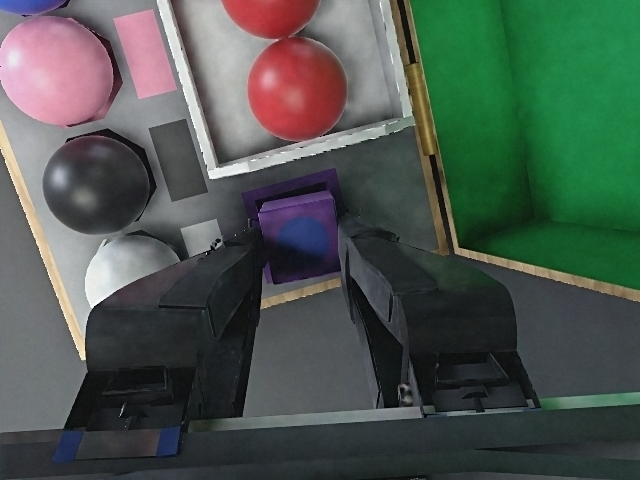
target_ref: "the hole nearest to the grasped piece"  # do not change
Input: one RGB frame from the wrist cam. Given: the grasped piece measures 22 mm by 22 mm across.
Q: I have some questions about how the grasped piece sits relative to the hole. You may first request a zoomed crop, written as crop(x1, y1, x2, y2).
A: crop(240, 140, 390, 290)
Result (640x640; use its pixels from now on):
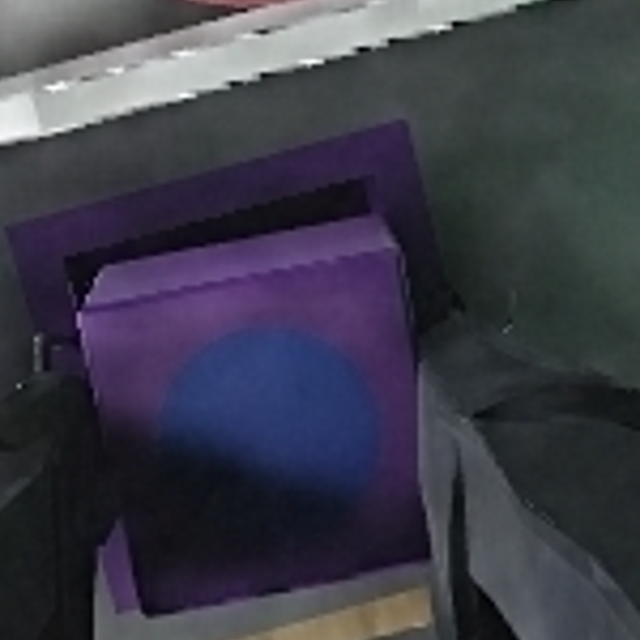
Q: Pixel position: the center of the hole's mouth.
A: [259, 370]
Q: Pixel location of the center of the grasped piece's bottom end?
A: [267, 379]
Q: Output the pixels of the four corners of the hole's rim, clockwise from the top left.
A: [60, 256], [379, 176], [449, 479], [141, 561]
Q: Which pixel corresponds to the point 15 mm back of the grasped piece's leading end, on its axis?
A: [269, 417]
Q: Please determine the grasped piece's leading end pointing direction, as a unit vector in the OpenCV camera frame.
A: [-0.04, -0.19, 0.98]
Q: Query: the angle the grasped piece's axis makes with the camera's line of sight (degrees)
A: 10
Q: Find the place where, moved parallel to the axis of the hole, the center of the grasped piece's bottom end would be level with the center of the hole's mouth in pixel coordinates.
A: [261, 368]
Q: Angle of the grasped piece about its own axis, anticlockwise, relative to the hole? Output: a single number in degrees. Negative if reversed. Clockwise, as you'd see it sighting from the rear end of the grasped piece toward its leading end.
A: -3
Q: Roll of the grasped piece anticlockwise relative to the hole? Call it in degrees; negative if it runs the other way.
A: -3
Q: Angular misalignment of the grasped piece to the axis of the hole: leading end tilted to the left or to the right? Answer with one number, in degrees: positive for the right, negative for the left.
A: 6
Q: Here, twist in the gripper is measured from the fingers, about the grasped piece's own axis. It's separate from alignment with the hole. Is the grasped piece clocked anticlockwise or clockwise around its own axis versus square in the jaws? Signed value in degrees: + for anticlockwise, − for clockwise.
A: 8
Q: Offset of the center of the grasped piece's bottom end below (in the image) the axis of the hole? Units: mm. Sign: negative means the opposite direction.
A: -0.1
